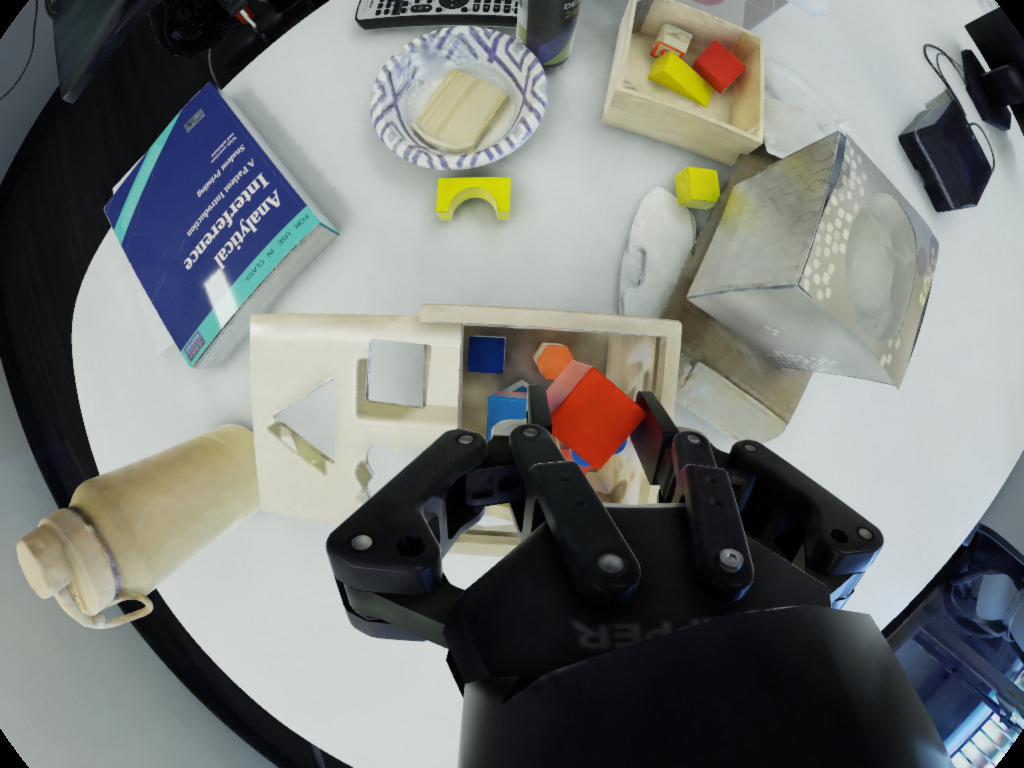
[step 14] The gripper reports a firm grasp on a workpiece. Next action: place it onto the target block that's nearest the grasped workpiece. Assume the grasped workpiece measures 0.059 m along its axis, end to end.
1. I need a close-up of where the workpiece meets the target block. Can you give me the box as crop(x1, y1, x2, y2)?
crop(500, 330, 650, 480)
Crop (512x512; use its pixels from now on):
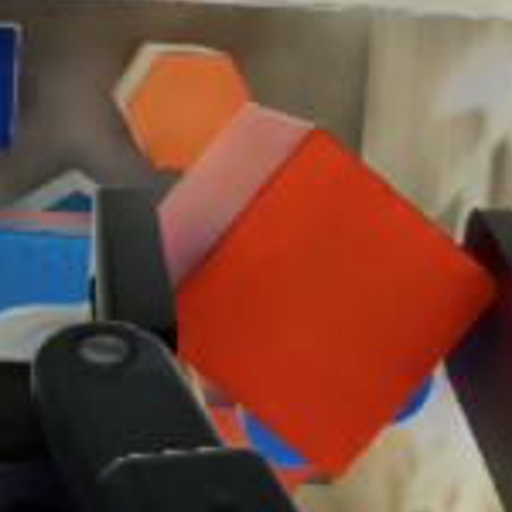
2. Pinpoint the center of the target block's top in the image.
(192, 112)
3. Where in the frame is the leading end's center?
(258, 234)
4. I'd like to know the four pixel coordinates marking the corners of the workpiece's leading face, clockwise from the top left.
(248, 95), (393, 219), (267, 369), (121, 249)
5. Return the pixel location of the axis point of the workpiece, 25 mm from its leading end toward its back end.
(286, 260)
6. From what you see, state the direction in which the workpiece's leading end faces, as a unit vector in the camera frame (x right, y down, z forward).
[0.00, -0.10, 0.99]
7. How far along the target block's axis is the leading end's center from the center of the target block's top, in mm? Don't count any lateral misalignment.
Unclear when looking along the axis: probably 68 to 98 mm. A side view would help.
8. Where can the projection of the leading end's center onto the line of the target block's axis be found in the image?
(251, 157)
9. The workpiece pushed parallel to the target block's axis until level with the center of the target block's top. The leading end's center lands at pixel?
(198, 167)
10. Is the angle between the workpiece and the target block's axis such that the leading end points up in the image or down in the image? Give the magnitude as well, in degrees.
Down, 2°
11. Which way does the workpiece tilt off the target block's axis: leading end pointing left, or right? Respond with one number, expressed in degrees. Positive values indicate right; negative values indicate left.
0
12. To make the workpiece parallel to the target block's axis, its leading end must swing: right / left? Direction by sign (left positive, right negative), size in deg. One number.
0
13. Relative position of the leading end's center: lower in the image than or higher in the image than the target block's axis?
Lower
